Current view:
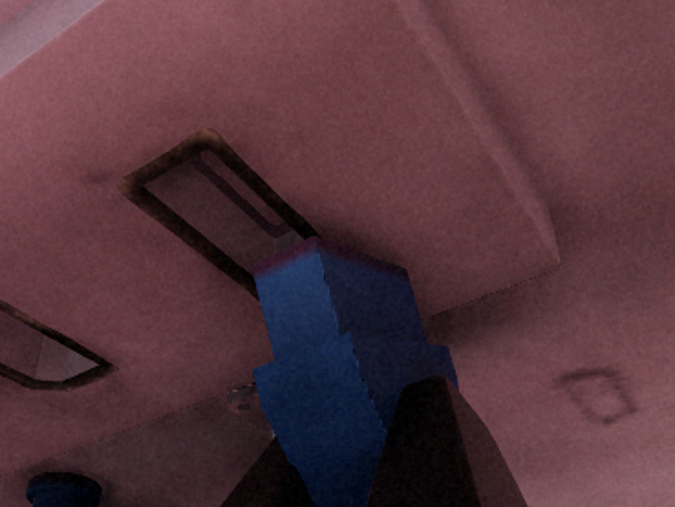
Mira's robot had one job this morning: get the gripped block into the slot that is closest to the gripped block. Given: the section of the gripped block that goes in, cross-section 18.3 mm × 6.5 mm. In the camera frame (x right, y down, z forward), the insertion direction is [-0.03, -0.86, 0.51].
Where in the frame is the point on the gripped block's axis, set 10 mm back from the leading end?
[363, 370]
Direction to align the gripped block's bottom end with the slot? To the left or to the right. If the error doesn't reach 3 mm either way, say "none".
left
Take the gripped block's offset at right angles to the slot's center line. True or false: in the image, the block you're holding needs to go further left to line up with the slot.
True
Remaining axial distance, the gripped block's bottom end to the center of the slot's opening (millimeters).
7.6 mm
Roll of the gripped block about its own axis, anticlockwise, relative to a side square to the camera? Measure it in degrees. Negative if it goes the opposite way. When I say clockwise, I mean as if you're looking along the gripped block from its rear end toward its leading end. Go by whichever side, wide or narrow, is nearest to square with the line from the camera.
26
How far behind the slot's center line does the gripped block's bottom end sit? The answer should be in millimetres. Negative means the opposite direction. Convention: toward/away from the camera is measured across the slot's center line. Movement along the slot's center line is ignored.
-4.1
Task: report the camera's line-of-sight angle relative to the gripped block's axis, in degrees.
73
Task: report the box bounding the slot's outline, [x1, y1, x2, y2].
[136, 146, 337, 297]
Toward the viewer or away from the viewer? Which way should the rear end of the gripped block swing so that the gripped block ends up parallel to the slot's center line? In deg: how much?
20 degrees toward
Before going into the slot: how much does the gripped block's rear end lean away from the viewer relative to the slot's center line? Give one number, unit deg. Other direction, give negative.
20
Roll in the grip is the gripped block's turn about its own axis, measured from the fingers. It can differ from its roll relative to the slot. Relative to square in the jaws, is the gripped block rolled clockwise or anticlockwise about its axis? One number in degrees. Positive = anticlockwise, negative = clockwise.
1
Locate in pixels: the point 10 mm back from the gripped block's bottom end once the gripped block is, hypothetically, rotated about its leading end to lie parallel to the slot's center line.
[338, 358]
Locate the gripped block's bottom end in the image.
[335, 267]
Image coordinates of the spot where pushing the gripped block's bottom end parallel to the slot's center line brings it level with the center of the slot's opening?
[334, 205]
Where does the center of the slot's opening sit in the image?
[244, 231]
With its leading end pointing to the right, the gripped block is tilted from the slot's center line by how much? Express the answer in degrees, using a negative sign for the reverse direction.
-15
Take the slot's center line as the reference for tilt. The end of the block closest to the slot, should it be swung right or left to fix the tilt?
It should be swung right.
